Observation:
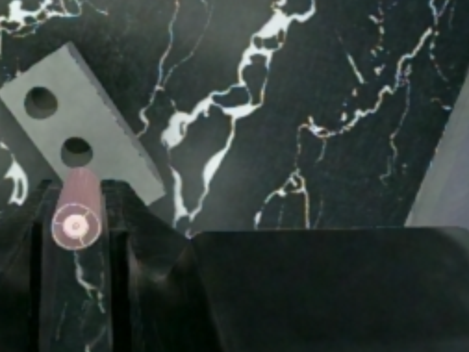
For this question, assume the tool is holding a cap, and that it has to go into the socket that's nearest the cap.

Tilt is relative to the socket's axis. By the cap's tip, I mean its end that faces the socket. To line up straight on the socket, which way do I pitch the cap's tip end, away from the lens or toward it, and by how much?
Toward the lens, 4°

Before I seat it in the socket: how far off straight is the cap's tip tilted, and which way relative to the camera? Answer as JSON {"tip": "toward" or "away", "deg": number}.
{"tip": "away", "deg": 4}

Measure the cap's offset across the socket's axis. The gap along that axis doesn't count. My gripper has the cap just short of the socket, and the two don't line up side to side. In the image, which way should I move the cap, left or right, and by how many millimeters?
Left, 3.6 mm

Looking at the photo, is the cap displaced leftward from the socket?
No

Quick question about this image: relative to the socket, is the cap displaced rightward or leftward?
It's displaced rightward.

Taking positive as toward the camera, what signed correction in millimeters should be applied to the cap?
-2.6 mm
